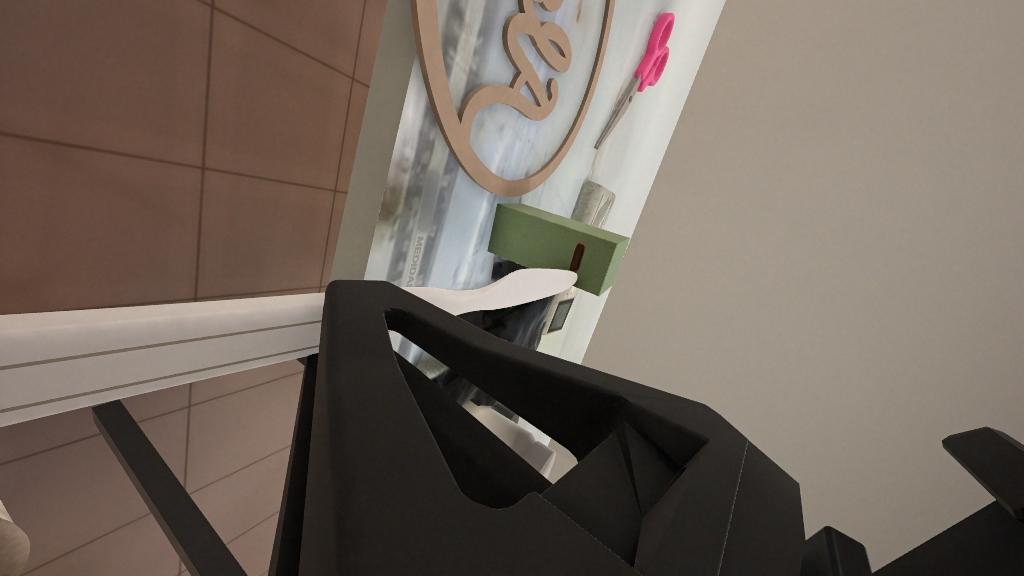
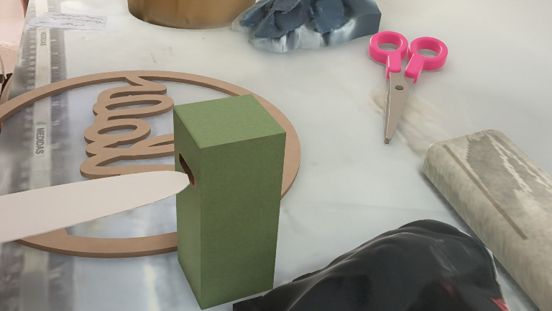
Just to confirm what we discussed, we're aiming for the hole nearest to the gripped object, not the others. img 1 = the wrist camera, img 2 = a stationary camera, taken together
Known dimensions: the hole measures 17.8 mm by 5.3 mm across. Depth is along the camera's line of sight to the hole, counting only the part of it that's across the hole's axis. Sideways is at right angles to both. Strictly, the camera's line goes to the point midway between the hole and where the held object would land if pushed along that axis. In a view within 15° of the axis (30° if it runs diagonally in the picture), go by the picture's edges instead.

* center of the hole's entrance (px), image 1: (576,259)

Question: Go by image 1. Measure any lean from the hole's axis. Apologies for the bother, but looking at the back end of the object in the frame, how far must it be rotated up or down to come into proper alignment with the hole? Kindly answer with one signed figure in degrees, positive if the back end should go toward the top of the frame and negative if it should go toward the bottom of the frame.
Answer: -9°

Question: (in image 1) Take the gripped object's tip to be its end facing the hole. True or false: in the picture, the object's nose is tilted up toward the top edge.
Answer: False
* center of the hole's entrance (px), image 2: (186,169)
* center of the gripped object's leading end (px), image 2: (188,179)

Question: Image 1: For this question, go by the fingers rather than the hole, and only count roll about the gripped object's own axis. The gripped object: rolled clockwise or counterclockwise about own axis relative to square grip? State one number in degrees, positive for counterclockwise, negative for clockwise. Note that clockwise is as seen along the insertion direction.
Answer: 0
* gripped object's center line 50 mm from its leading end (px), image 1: (529,287)
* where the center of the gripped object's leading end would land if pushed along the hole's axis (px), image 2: (196,177)

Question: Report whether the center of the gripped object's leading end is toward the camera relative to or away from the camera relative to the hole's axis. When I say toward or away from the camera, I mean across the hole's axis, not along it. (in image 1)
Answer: away

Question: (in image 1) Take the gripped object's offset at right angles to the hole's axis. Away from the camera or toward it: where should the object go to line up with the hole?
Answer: Toward it
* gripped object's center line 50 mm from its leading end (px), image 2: (37,211)
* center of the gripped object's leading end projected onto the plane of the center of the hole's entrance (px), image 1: (576,279)

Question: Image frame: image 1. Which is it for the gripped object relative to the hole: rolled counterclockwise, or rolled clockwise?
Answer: clockwise

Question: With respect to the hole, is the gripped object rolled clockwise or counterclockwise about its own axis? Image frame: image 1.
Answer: clockwise
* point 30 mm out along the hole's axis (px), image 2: (103,185)
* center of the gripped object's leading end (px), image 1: (575,280)

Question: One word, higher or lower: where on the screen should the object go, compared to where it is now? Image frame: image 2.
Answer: higher

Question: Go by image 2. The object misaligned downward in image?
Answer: Yes

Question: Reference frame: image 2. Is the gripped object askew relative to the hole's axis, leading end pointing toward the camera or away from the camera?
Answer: toward

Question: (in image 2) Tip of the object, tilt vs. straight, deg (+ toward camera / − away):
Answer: 9°

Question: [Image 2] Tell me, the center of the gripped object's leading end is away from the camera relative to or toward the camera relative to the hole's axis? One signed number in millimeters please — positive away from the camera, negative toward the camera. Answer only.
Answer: -11.2

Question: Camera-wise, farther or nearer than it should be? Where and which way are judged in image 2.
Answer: Nearer
